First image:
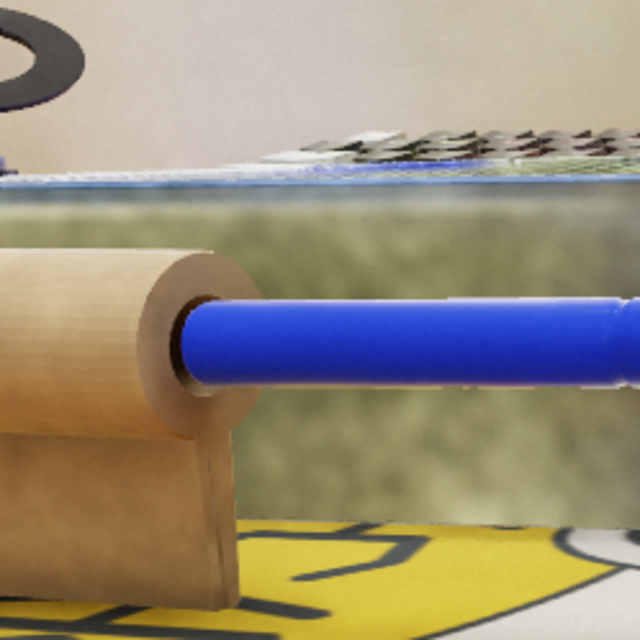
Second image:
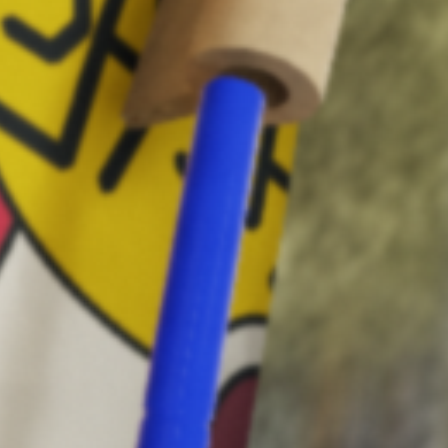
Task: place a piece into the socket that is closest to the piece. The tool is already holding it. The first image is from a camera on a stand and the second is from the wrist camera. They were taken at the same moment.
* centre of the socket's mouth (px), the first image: [206, 345]
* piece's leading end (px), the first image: [206, 344]
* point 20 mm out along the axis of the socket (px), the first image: [430, 351]
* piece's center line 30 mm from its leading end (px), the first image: [577, 342]
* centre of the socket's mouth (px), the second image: [252, 87]
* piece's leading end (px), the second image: [233, 91]
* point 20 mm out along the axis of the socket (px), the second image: [204, 260]
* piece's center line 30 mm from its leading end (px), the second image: [182, 379]
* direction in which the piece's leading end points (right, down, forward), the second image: [0.13, -0.91, 0.39]
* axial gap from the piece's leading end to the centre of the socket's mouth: 2.3 mm
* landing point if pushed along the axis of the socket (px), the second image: [238, 73]
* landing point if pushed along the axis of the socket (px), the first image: [181, 343]

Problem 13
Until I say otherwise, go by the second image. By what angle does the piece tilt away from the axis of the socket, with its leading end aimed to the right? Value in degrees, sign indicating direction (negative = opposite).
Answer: -5

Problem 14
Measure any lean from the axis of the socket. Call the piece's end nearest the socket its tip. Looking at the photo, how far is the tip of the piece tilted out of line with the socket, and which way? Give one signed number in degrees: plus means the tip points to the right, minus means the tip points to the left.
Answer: -5°

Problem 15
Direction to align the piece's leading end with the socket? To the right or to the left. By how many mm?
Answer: right, 1.7 mm

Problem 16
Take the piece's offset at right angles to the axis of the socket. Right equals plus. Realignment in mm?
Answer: 1.7 mm

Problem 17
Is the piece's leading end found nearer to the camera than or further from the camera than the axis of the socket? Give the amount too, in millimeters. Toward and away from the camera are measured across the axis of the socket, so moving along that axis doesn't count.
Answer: nearer, 2.1 mm

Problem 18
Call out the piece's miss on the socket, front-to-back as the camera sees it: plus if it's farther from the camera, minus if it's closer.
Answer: -2.1 mm

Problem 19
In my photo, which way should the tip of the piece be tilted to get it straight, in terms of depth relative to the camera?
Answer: Away from the camera

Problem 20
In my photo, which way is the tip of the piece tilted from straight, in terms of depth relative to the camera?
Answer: Toward the camera
